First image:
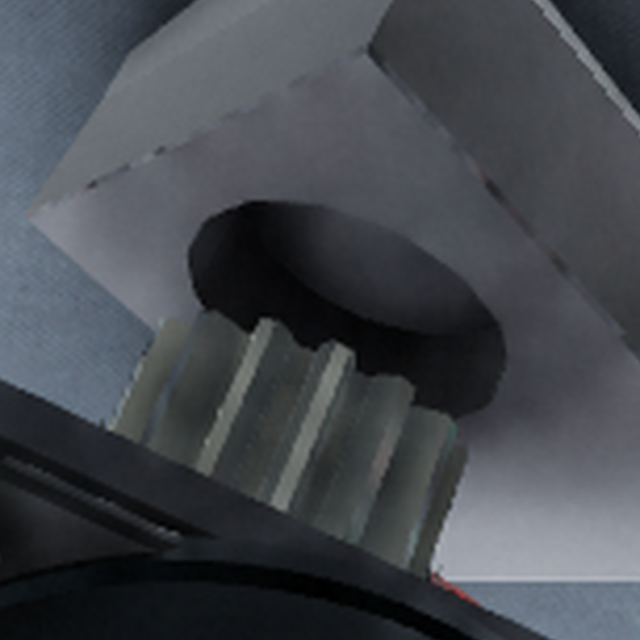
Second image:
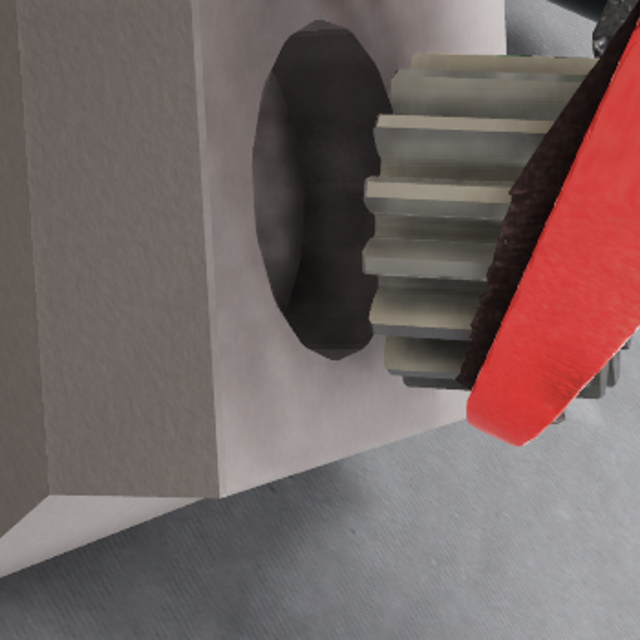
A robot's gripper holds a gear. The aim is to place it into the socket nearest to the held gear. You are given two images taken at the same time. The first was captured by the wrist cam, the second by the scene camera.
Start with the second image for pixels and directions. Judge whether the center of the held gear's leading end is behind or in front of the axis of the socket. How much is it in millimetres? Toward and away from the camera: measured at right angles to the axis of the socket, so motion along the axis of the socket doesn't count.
behind, 3 mm
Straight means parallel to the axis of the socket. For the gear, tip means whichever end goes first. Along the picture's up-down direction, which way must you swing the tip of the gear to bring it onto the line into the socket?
Downward
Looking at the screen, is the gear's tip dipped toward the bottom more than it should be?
No
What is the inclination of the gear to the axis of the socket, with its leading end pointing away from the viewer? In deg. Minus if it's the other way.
-7
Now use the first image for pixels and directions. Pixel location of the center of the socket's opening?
[341, 321]
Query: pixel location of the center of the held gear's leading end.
[305, 400]
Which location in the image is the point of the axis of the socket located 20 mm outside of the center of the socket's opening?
[278, 450]
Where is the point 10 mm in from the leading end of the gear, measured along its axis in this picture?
[276, 470]
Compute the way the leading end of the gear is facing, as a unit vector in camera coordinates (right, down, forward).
[0.38, -0.85, 0.35]
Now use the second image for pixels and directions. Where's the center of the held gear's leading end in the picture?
[415, 220]
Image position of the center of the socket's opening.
[334, 191]
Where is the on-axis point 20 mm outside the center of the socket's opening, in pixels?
[479, 186]
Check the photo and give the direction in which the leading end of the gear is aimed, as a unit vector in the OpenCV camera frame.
[-0.98, -0.06, 0.21]
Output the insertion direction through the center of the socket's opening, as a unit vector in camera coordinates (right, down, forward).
[-0.95, 0.00, 0.33]
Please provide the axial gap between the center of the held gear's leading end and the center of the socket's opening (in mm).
10 mm
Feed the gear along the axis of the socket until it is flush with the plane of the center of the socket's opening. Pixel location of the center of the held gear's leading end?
[346, 222]
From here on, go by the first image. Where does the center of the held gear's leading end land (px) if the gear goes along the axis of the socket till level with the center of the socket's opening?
[334, 340]
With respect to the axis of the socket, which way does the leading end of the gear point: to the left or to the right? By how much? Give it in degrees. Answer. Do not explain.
left, 3°
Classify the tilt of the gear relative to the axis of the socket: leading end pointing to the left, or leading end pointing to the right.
left
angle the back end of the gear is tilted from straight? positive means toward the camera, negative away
-7°
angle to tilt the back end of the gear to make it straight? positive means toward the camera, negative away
+7°
